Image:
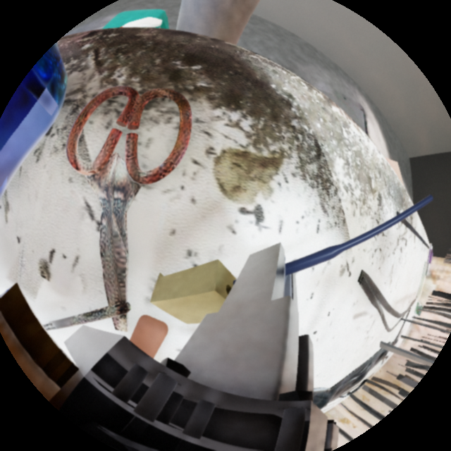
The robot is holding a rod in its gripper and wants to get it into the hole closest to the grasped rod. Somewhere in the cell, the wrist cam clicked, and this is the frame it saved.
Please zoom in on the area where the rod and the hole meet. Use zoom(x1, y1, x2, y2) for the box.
zoom(190, 240, 290, 340)
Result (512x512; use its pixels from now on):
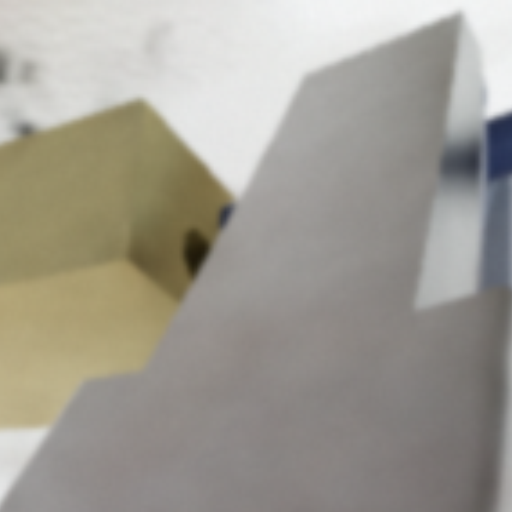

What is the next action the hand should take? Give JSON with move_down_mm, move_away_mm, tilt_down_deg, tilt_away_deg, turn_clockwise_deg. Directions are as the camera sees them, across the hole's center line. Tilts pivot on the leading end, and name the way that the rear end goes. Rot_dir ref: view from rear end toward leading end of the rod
{"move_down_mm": 2.1, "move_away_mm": 2.2, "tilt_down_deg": 0, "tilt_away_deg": 7, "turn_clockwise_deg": 0}

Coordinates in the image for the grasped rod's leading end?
(233, 229)

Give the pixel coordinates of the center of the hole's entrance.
(199, 259)

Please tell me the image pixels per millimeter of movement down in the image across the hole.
10.0

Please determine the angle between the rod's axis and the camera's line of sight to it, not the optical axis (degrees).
59°

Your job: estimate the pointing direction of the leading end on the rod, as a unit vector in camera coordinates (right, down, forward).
[-0.80, 0.39, 0.45]

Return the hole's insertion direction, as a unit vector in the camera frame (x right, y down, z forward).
[-0.86, 0.36, 0.36]

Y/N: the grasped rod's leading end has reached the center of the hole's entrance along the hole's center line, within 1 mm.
No

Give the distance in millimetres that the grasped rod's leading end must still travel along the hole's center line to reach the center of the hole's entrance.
5.4 mm

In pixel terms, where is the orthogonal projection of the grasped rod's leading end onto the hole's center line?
(248, 247)

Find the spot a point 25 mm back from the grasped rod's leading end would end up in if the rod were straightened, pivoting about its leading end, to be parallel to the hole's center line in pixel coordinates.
(490, 152)

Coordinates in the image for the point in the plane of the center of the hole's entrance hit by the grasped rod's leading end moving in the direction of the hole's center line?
(184, 241)
